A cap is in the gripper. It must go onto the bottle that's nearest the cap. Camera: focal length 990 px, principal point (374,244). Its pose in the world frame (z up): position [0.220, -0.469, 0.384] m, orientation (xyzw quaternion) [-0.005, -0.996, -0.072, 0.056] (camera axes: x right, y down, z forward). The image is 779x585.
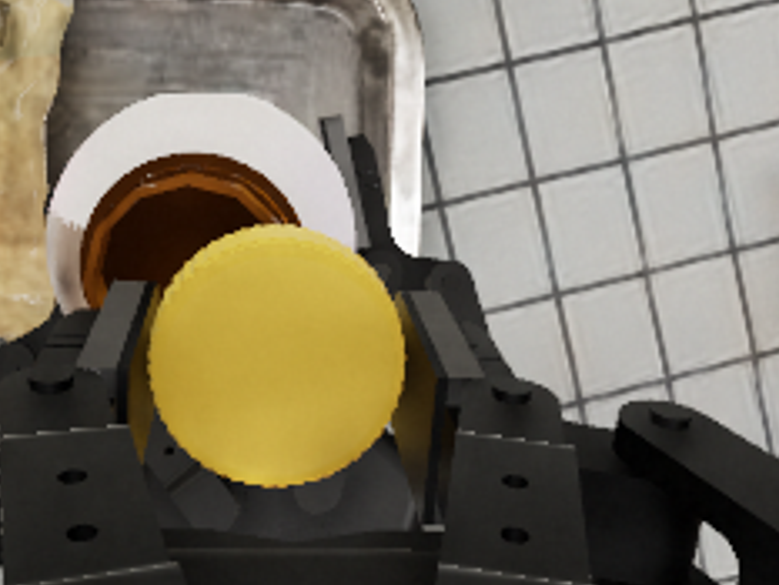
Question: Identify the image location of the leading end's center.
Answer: (277,345)

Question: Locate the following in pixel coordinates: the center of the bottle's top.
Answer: (189,280)

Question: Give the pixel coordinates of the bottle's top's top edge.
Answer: (186,176)

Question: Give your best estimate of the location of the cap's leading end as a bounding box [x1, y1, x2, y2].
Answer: [152, 224, 397, 462]

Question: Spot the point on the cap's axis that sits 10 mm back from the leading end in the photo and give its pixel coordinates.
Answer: (278,360)

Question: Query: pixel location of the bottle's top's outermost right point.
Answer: (293,278)

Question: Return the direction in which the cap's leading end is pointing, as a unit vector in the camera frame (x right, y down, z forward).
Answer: [-0.12, -0.14, 0.98]

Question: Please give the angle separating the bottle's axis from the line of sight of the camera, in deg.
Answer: 11.0

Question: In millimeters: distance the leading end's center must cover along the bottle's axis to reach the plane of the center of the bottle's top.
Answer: Hard to tell from nearly end-on: roughly 0 to 15 mm. A side view would help.

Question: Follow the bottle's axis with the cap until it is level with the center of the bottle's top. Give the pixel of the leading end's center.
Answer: (276,338)

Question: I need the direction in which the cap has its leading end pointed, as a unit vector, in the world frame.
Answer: [0.00, 0.00, -1.00]

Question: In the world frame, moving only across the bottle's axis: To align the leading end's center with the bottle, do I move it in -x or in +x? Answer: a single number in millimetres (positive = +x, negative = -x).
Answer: 14.1

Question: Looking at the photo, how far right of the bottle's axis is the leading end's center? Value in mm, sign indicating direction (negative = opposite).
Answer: 14.1

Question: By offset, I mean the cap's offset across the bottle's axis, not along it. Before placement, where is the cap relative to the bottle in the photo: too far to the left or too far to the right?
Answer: It's too far to the right.

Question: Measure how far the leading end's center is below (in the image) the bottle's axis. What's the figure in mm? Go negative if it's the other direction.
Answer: 10.1

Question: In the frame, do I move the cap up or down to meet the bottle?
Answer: up

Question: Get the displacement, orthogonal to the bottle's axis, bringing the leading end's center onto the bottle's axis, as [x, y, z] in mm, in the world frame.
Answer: [14.1, -10.1, 0.0]

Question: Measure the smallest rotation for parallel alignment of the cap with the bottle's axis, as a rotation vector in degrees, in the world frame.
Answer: [0, 0, 0]
